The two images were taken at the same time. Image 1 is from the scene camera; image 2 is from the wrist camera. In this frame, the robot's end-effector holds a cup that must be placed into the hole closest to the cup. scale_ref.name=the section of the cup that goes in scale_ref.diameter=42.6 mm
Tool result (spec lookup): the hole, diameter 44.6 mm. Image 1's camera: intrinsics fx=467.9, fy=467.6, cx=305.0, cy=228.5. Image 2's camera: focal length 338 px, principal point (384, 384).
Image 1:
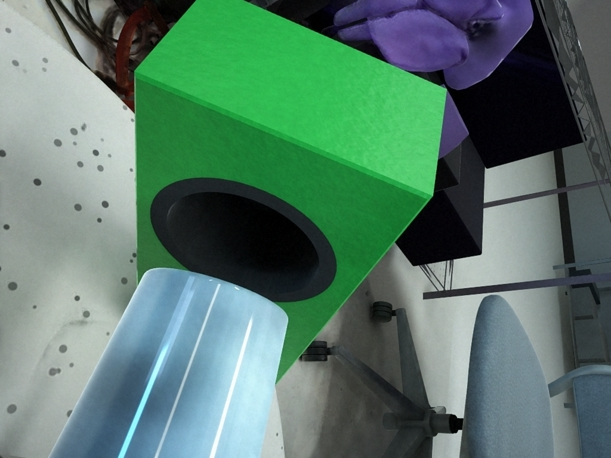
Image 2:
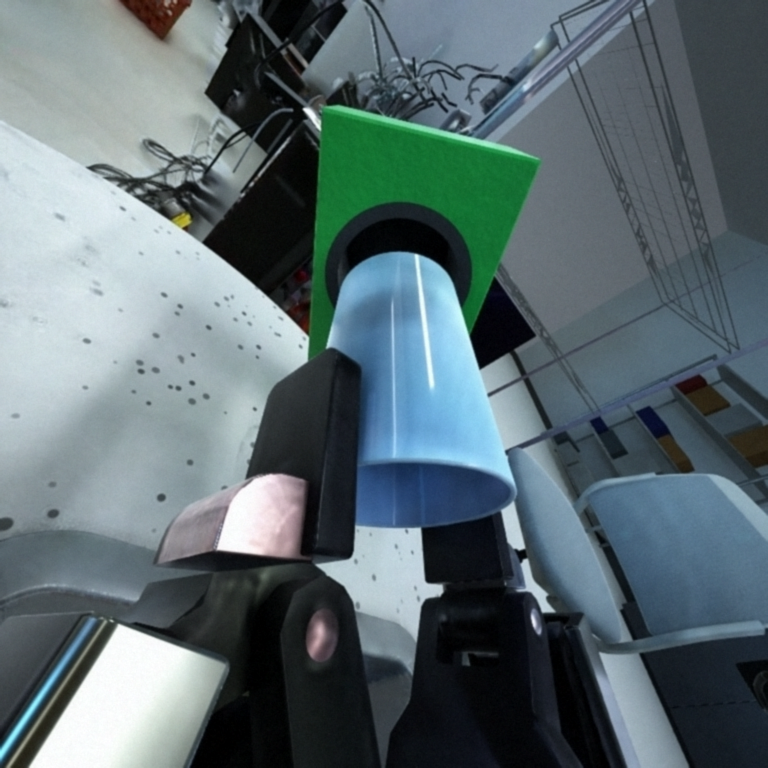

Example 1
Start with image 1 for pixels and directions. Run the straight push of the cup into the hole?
No. Swing the cup's tail end 4° to the left and 14° toward the viewer, pivoting on its leading end. Move the cup 0.7 mm to the right. Then slide it straight in.
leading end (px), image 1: (218, 296)
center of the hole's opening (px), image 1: (242, 248)
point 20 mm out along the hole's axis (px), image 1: (215, 310)
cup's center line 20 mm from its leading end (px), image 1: (190, 374)
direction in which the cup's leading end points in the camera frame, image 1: [0.26, -0.89, 0.38]
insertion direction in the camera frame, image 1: [0.26, -0.75, 0.61]
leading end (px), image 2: (396, 301)
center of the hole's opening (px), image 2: (397, 282)
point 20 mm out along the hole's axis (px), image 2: (398, 308)
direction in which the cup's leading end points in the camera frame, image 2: [0.00, -0.82, 0.58]
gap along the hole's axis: 16.4 mm
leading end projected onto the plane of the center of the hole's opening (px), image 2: (396, 281)
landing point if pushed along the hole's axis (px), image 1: (240, 246)
